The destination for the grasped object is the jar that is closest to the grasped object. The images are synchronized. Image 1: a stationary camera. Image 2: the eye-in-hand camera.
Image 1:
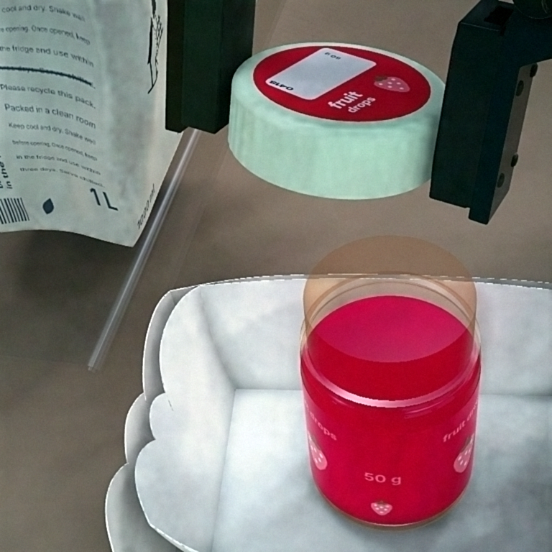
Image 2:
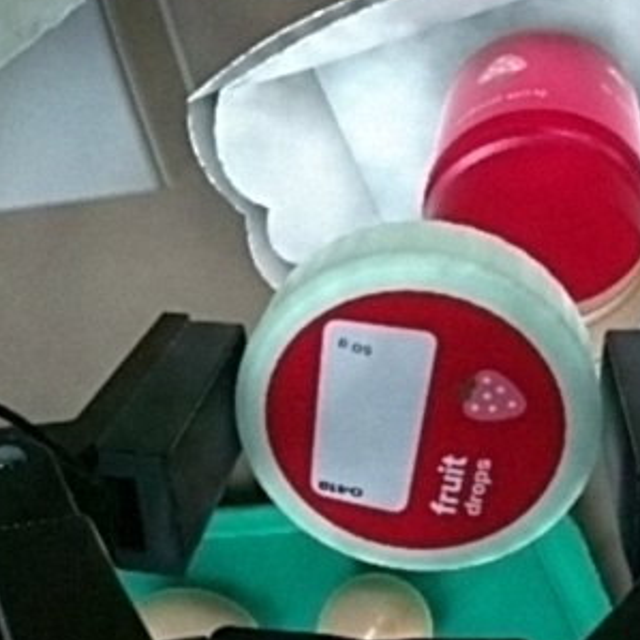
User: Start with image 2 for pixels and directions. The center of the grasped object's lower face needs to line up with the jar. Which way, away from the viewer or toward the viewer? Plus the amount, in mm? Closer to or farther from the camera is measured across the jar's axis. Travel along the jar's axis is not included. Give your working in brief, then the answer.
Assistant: Image 2: leading end at (423, 378), jar at (537, 286)
Image 1: leading end at (335, 145), jar at (389, 294)
Let g be the gap along the axis, d the offset away from image 2's camera, and s the offset to the right in image 2
s ≈ -18.9 mm
In image 2 it looks 15.8 mm out along the axis: 0.57 g + 0.82 d + 0.07 s = 15.8
In image 1 it looks 38.3 mm out along the axis: 0.68 g - 0.66 d - 0.32 s = 38.3
Solving: g = 40.4 mm, d = -7.2 mm
So: Away, 7.2 mm
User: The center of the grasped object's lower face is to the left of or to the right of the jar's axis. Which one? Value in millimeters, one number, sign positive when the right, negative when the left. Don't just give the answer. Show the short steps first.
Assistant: Leading end at (423, 378), jar at (537, 286)
Gap along the axis ≈ 40.6 mm
Pushed straight on, it lands at (445, 247)
Its miss has a component of 95.7 px to the left
Scale that way ≈ 5.07 px/mm
Offset = 95.7 / 5.07 = 18.9 mm
So: -18.9
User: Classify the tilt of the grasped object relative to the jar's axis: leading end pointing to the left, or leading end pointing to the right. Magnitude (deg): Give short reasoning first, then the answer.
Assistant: Leading end at (423, 378)
10 mm back along its center line: (419, 406)
If it were straight, that would be at (417, 419)
The difference has a component of 1.4 px to the right
At about 6.52 px/mm, that's 1.4 / 6.52 = 0.2 mm
Its back end leans asin(0.2 / 10) = 1° that way, so its leading end points to the left
So: Left, 1°
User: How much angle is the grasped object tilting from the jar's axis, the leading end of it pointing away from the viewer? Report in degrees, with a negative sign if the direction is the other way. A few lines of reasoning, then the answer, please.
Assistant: If it were straight, the grasped object would be seen about 40° from end-on
It's seen about 26° from end-on
Its back end leans 40 - 26 = 14° toward the viewer, so its leading end points away from the viewer
So: 14
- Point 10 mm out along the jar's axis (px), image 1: (389, 269)
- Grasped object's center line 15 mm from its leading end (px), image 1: (341, 92)
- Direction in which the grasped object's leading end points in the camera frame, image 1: [-0.07, 0.83, 0.56]
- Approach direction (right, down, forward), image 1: [0.07, 0.69, 0.72]
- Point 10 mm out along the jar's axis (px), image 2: (537, 315)
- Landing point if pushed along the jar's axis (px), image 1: (340, 256)
